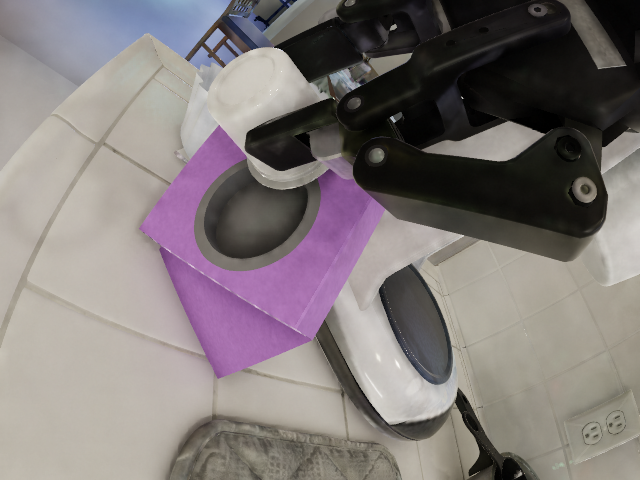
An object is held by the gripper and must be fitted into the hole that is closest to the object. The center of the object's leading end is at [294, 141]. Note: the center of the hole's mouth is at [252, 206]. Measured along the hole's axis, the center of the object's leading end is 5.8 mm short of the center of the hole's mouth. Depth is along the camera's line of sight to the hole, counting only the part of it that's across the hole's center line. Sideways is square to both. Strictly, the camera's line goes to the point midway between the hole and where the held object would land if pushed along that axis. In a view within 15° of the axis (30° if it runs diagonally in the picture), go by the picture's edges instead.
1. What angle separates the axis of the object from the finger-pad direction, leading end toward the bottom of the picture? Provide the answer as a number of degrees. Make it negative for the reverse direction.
1

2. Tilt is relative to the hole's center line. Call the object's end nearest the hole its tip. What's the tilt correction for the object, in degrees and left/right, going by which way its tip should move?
10° left

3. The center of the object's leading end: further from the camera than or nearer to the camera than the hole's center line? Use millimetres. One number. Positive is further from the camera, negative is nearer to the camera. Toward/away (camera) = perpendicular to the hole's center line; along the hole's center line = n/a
16.9

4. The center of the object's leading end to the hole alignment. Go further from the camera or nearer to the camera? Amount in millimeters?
16.9 mm nearer

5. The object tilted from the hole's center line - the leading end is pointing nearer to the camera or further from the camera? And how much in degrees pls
5° further

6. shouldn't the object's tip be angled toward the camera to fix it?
yes
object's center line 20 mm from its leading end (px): [274, 116]
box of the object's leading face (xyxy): [248, 99, 346, 189]
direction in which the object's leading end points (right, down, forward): [0.35, 0.29, 0.89]
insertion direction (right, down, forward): [0.24, 0.45, 0.86]
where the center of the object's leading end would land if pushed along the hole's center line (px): [298, 149]
